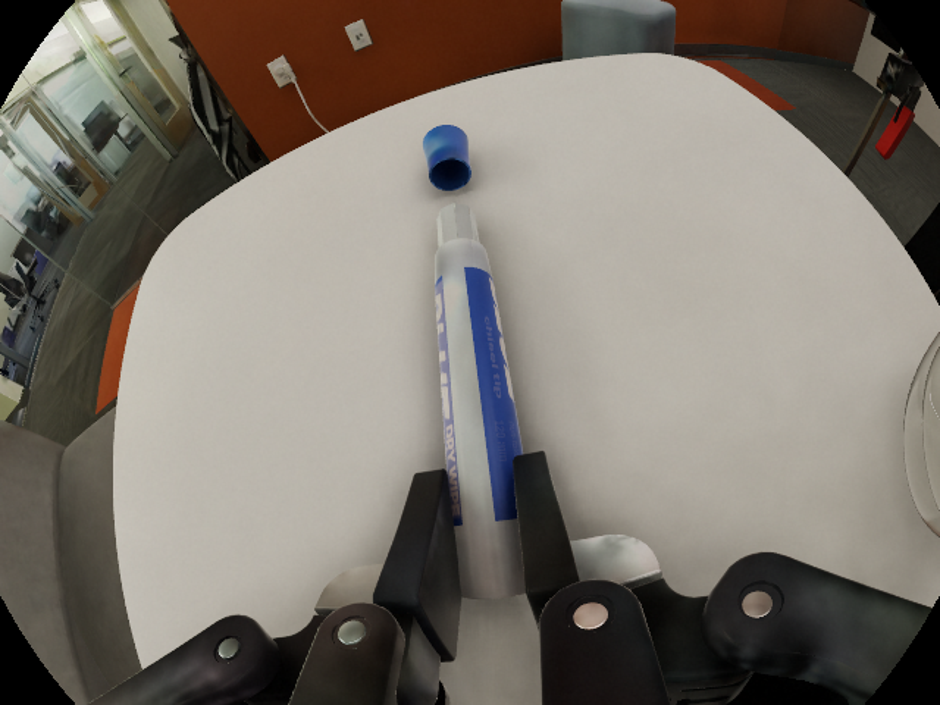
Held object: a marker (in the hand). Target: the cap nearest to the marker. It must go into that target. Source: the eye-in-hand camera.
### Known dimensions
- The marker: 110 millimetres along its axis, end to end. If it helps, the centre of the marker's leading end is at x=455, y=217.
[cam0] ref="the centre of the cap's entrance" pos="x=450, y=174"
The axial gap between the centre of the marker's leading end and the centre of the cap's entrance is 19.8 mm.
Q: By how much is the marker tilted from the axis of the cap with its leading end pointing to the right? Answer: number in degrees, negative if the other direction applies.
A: 1

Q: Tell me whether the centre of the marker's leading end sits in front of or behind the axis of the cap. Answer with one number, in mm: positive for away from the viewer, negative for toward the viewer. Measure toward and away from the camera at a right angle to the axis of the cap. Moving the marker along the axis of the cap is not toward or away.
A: 4.0

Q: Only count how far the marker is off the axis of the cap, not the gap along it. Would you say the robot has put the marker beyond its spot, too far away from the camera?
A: Yes

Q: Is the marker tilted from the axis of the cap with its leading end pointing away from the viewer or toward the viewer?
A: away

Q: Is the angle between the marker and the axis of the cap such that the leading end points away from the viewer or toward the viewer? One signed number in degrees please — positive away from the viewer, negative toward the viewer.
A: 2
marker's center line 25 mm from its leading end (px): x=462, y=271
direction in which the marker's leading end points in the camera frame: [-0.10, -0.88, 0.47]
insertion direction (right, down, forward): [-0.12, -0.89, 0.44]
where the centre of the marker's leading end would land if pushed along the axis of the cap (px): x=450, y=183
